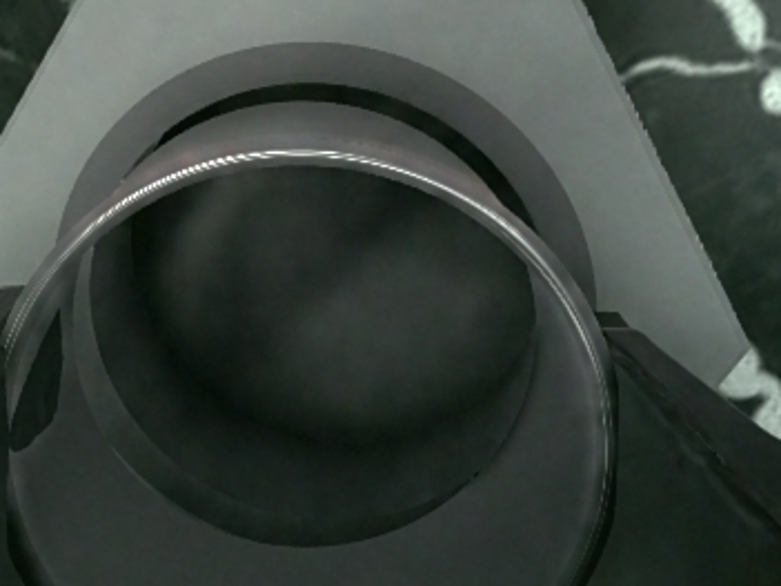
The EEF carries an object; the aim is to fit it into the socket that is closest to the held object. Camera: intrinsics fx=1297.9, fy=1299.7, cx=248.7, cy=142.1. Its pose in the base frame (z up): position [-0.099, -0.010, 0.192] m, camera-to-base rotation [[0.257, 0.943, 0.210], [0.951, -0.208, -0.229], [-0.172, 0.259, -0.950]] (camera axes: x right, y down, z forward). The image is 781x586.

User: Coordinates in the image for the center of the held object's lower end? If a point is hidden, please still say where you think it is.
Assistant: (302, 333)

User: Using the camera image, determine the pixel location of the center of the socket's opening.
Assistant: (314, 311)

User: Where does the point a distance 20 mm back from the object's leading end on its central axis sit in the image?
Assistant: (301, 396)

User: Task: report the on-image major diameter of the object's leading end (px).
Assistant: 470

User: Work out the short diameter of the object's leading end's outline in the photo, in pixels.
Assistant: 445

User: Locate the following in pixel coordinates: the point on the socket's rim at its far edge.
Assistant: (250, 505)

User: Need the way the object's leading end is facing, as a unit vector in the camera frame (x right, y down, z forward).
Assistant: [0.05, -0.19, 0.98]

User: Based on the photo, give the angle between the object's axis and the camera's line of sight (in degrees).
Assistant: 19

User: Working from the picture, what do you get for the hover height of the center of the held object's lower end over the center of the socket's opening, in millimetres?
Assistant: 8

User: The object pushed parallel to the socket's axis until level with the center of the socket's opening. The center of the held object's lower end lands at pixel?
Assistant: (310, 308)

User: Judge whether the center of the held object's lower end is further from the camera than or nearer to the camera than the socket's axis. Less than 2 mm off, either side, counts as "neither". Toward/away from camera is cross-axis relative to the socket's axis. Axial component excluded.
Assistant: neither

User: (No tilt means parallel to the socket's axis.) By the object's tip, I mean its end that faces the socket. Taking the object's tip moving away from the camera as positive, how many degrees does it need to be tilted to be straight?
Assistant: -6°

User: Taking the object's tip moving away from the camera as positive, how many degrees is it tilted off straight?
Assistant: 6°

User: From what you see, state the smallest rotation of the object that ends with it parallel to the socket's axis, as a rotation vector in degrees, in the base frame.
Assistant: [8, 2, 0]

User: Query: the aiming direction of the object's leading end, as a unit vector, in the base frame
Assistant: [0.04, -0.14, -0.99]

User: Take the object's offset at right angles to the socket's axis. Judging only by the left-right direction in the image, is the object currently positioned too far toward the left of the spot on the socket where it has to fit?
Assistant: Yes

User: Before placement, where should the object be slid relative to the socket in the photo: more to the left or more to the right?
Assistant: It should be slid more to the right.

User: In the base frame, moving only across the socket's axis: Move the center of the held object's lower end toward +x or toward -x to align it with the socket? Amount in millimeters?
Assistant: 0 mm

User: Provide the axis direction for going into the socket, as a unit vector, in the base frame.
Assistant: [0.00, 0.00, -1.00]

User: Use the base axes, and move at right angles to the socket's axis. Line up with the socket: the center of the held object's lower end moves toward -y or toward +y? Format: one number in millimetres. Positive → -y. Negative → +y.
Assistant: 0

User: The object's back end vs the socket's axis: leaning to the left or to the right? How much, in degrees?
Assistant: 6° right

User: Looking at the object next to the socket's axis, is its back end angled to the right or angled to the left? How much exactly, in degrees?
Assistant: 6° right
